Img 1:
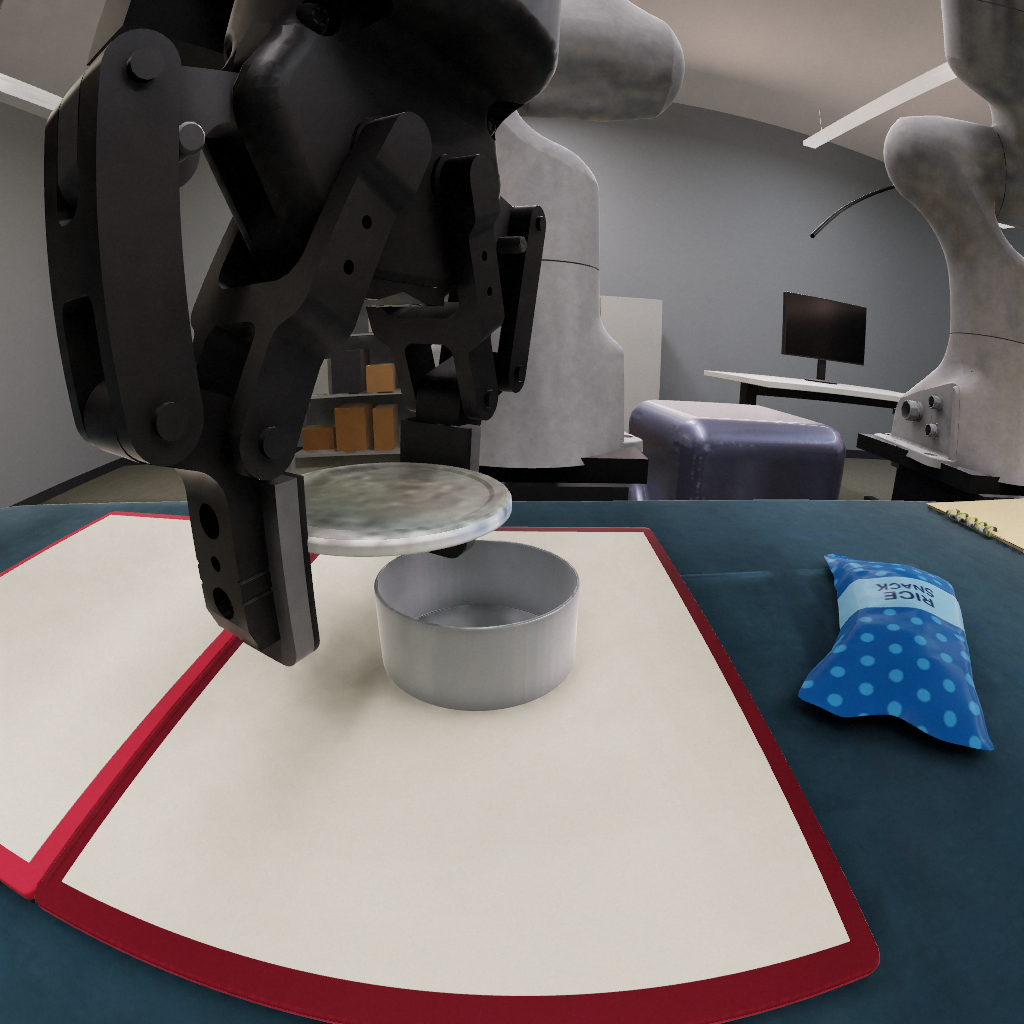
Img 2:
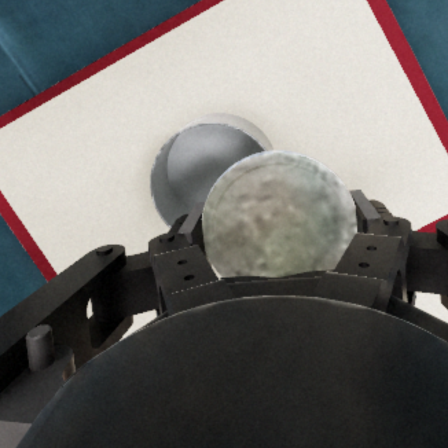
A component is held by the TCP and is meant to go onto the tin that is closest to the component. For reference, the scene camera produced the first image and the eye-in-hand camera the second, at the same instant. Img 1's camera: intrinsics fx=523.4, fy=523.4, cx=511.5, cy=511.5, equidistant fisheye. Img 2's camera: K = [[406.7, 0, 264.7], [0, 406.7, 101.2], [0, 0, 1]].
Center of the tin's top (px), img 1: (476, 576)
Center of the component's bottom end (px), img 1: (382, 505)
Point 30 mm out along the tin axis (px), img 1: (474, 470)
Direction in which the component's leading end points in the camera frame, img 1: [-0.03, 0.95, 0.32]
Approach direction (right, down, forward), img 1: [0.00, 0.95, 0.31]
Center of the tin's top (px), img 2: (213, 185)
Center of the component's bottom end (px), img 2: (279, 225)
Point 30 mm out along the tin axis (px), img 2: (202, 213)
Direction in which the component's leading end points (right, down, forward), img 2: [0.02, -0.11, 0.99]
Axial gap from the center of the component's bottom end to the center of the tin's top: 27 mm
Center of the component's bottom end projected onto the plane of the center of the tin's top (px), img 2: (278, 198)
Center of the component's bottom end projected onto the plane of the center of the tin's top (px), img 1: (391, 612)
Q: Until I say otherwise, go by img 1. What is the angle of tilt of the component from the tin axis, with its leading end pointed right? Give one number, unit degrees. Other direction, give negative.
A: -2
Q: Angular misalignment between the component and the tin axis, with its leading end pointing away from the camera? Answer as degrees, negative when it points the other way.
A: 1
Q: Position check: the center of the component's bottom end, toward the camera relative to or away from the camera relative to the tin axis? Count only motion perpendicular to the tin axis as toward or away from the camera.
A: Toward
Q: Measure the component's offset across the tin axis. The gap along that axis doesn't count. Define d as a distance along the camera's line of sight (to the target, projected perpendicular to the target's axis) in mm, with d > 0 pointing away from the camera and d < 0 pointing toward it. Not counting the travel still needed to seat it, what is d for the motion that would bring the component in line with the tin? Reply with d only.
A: 18
